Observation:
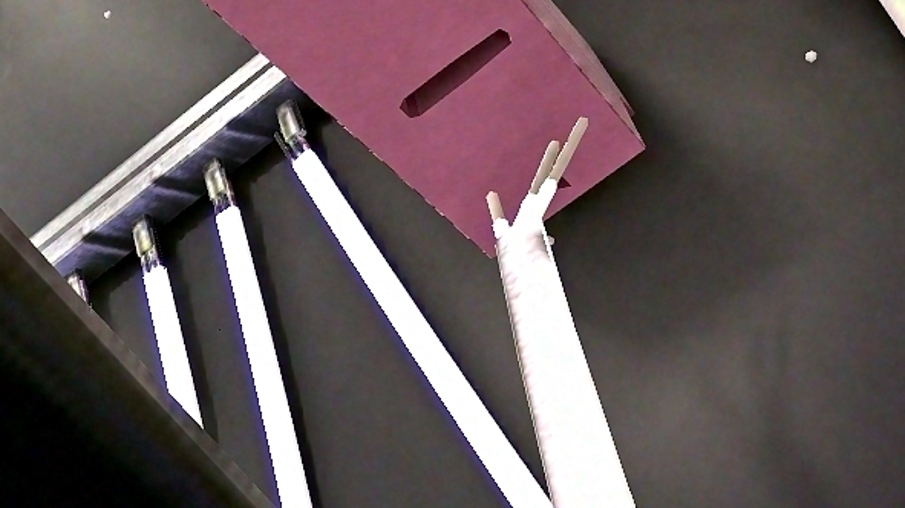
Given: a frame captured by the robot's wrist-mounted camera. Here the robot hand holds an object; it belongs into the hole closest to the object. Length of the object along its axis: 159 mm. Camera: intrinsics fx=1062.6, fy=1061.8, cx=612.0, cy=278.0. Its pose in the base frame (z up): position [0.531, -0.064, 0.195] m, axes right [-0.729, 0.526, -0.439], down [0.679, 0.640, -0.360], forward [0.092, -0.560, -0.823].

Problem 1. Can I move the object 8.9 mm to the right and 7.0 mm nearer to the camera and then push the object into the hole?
No. That move goes the wrong way. Tilt the object's back end 14° further from the camera, pivoting on its leading end. Shift the object 8.9 mm to the left and 7.0 mm nearer to the camera. Then push it straight in.
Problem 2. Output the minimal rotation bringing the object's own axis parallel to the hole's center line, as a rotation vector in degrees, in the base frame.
[-13, 4, -5]
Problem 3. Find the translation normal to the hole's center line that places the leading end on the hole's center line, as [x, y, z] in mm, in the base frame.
[5.4, -3.4, 9.4]
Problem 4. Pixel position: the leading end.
(537, 159)
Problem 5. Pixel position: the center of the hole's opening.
(456, 73)
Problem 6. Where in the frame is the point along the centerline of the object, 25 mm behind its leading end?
(560, 215)
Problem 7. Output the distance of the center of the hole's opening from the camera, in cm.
20.9 cm
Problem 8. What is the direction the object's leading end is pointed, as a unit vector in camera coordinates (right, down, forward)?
[-0.21, -0.45, 0.87]
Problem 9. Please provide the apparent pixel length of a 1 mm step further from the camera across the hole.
4.6
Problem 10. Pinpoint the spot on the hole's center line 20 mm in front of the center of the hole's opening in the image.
(474, 130)
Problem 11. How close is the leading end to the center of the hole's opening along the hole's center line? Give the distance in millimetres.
24.7 mm
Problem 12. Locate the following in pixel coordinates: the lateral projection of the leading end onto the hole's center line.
(479, 145)
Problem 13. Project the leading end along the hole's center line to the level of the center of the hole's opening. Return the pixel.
(510, 88)
